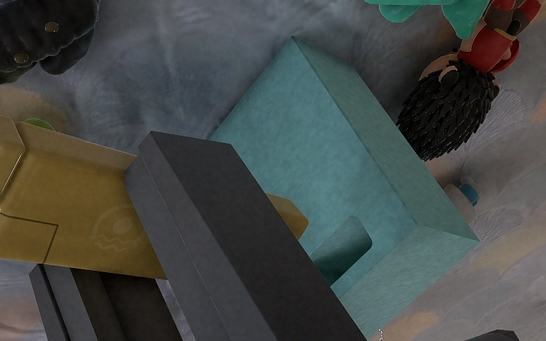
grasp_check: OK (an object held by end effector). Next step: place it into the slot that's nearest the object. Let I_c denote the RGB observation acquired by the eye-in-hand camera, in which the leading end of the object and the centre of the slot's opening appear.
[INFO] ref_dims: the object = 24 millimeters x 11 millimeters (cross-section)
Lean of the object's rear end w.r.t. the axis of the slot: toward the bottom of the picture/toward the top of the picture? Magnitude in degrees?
up, 1°

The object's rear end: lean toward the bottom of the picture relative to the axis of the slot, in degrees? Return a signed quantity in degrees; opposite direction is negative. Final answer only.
-1

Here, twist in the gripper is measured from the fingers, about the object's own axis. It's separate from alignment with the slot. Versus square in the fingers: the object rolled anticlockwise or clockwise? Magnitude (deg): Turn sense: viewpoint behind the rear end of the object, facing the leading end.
anticlockwise, 16°

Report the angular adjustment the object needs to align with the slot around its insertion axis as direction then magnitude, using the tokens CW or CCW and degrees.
CW 13

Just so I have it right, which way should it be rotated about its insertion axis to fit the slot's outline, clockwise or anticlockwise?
Clockwise

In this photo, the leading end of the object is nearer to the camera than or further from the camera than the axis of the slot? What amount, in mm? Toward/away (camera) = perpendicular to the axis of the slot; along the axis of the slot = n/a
0 mm

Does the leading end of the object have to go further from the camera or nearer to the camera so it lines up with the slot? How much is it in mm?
0 mm

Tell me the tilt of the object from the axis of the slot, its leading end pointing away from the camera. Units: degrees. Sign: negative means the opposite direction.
2

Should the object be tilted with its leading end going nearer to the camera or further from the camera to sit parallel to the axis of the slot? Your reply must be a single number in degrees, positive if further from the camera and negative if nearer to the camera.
-2

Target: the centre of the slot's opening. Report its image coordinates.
(335, 256)

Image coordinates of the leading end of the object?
(277, 246)

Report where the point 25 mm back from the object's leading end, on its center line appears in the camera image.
(204, 231)

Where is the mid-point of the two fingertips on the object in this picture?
(133, 219)

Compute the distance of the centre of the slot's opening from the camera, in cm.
18.6 cm

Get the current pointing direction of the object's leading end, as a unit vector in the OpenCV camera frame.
[0.69, 0.22, 0.69]

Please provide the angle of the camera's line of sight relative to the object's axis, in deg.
44°

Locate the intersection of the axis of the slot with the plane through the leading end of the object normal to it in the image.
(277, 244)

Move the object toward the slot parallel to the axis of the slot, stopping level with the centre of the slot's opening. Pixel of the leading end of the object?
(335, 257)
